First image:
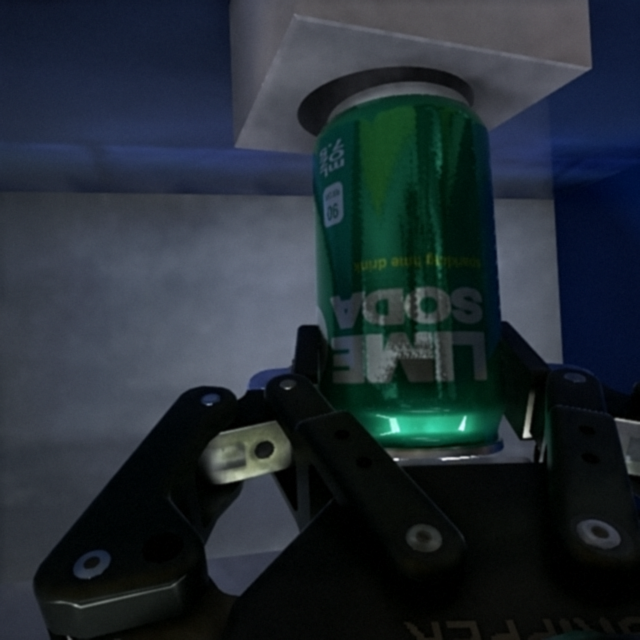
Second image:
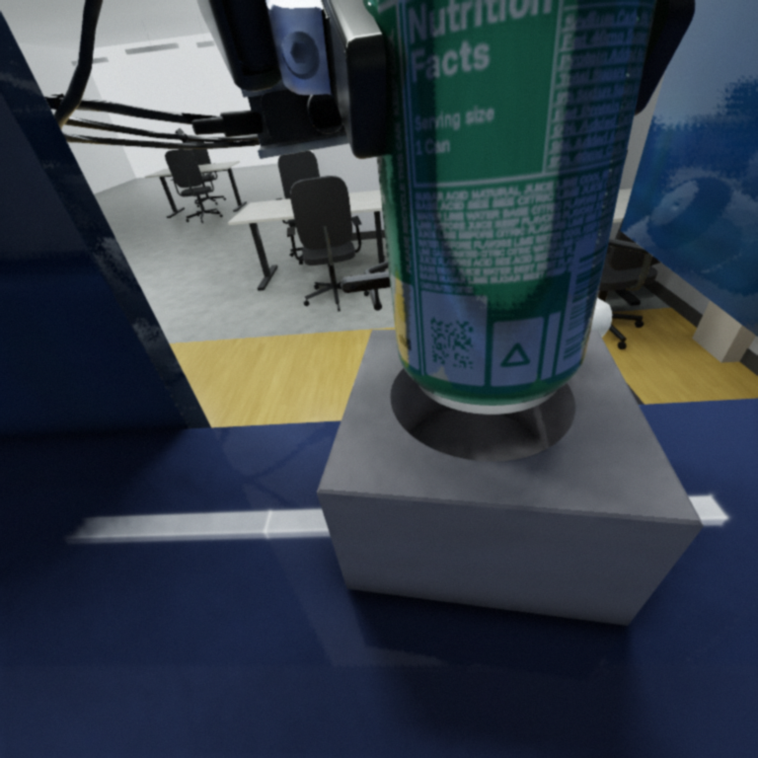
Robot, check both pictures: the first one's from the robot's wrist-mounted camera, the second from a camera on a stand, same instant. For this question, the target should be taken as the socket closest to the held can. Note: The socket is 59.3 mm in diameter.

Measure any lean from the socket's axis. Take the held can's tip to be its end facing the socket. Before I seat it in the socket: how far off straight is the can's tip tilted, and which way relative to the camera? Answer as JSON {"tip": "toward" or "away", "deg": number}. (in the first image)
{"tip": "away", "deg": 5}
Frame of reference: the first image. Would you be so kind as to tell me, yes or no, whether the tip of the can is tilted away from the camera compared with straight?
Yes
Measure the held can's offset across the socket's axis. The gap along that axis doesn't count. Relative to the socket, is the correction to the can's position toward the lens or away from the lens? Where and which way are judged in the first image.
Away from the lens
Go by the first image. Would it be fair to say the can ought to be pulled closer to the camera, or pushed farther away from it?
pushed
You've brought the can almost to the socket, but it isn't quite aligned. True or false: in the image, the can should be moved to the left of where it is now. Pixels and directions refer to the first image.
True
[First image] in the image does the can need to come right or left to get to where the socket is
left
